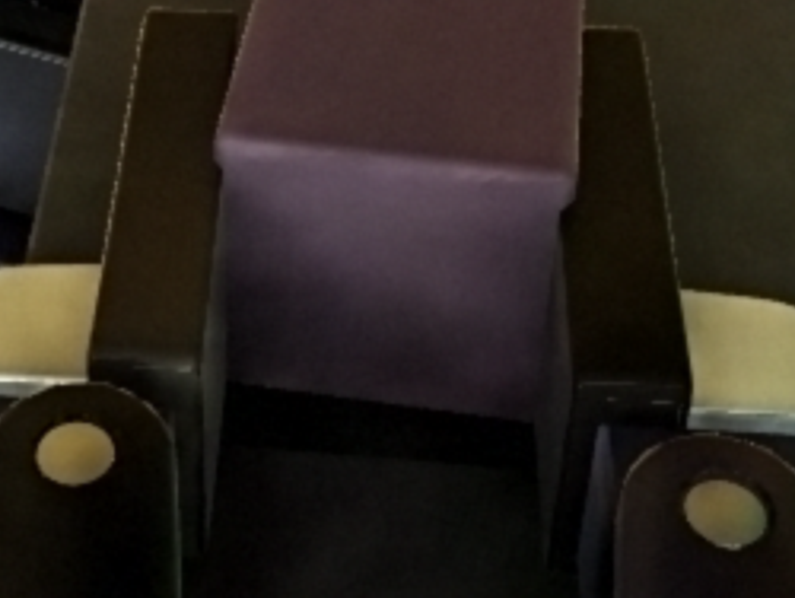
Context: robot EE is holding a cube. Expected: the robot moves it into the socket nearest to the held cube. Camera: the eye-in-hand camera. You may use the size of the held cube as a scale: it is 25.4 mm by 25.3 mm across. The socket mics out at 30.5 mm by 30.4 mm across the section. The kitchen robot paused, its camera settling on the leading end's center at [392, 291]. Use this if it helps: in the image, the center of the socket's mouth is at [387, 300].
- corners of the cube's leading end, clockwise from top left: [265, 172], [553, 206], [542, 430], [213, 385]
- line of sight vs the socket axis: 38°
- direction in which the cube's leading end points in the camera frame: [0.01, 0.81, 0.58]
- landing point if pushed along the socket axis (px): [391, 304]
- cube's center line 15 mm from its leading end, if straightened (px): [404, 170]
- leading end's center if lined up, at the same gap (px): [388, 287]
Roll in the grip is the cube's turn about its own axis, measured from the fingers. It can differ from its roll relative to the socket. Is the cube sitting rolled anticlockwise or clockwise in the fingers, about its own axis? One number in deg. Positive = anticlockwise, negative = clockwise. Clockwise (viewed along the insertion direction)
-6
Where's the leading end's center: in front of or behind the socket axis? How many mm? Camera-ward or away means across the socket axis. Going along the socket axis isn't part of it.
in front, 0.3 mm
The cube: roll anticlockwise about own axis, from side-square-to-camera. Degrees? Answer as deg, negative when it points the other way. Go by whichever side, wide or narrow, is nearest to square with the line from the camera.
-3
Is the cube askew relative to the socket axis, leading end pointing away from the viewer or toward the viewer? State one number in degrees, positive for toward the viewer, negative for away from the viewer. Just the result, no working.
7
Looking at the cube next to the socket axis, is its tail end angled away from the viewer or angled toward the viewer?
away
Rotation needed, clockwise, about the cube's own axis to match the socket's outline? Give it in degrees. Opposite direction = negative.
-5
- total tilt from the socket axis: 7°
